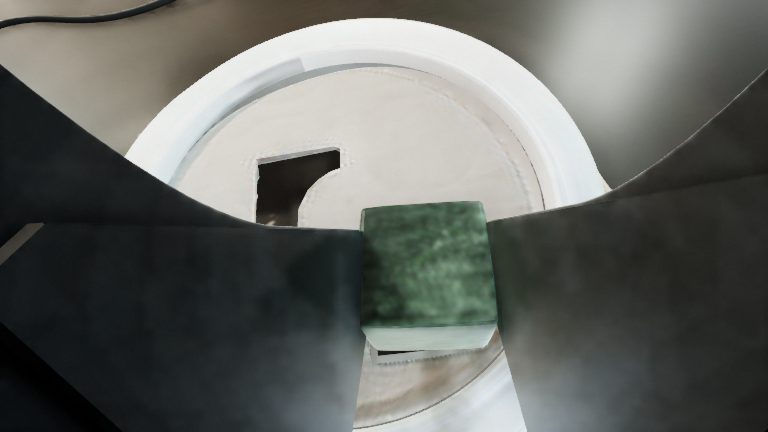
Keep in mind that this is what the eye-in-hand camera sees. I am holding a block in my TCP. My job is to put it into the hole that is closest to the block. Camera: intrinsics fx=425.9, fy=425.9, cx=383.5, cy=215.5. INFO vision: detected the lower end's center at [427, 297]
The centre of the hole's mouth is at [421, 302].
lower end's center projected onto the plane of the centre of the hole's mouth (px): [428, 310]

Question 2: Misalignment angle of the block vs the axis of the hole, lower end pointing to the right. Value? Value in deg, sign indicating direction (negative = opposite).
+1

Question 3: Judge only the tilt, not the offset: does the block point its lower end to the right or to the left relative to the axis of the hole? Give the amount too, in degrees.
right, 1°
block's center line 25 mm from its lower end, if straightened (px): [426, 268]

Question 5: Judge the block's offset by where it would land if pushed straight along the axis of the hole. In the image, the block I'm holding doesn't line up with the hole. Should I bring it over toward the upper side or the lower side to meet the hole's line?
upper

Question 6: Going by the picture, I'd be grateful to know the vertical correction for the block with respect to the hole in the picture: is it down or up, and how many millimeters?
Up, 2.9 mm
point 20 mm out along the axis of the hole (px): [419, 284]
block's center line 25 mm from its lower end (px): [424, 266]

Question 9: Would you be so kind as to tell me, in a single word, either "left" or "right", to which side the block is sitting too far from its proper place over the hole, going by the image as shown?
right

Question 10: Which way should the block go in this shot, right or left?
It should go left.

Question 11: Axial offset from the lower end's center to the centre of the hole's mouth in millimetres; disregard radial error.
Unclear when looking along the axis: roughly 8 to 23 mm. A side view would settle it.
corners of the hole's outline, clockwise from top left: [359, 261], [465, 243], [491, 347], [371, 367]
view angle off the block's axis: 16°
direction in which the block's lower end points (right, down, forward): [0.12, 0.45, 0.88]

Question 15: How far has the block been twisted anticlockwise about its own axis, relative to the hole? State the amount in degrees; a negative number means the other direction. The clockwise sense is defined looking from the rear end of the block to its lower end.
-8

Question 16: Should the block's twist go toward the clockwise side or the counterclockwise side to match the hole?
counterclockwise
